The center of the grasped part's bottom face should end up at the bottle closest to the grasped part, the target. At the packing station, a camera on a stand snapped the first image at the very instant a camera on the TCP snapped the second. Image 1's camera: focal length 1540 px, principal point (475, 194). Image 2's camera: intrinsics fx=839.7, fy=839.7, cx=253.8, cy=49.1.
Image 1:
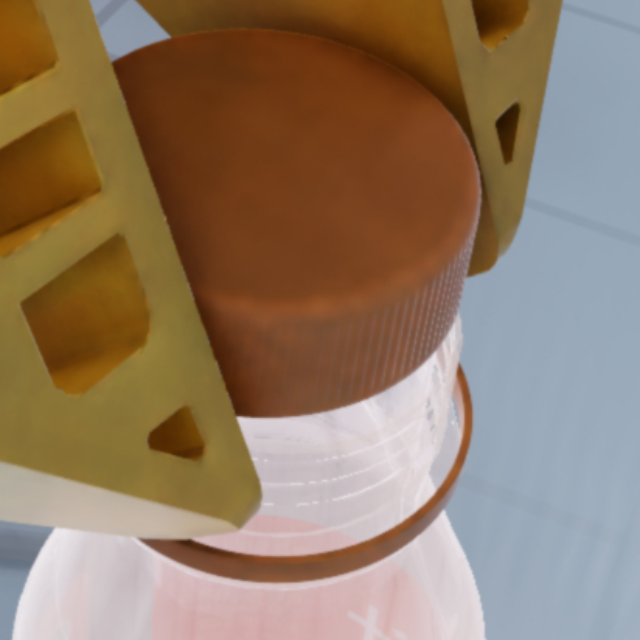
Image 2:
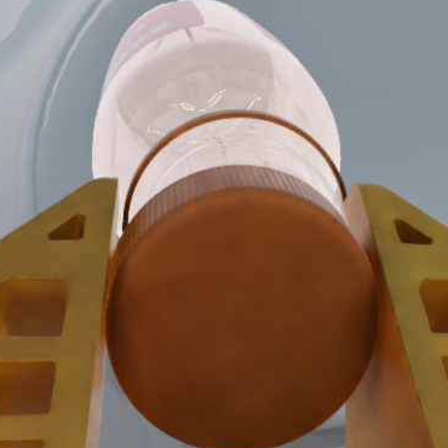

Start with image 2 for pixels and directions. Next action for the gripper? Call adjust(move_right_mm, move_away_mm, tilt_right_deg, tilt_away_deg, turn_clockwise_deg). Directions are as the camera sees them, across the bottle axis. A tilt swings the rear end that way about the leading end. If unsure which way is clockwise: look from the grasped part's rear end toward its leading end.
adjust(3.1, -4.3, 0, 1, 0)
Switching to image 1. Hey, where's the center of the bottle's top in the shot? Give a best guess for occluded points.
(286, 313)
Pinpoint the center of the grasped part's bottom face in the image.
(258, 256)
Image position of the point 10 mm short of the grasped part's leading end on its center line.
(266, 180)
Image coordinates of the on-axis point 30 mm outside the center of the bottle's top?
(311, 67)
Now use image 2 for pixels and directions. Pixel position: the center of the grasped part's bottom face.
(236, 289)
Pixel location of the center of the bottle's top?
(246, 251)
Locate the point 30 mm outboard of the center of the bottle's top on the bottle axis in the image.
(273, 339)
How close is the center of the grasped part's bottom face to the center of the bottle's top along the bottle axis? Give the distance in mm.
3.4 mm
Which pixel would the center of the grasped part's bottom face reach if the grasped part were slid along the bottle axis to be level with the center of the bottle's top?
(234, 280)
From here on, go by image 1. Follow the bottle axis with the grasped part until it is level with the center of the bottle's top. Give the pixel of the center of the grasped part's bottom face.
(256, 281)
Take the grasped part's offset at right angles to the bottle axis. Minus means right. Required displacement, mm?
-3.2 mm
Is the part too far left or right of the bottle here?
left
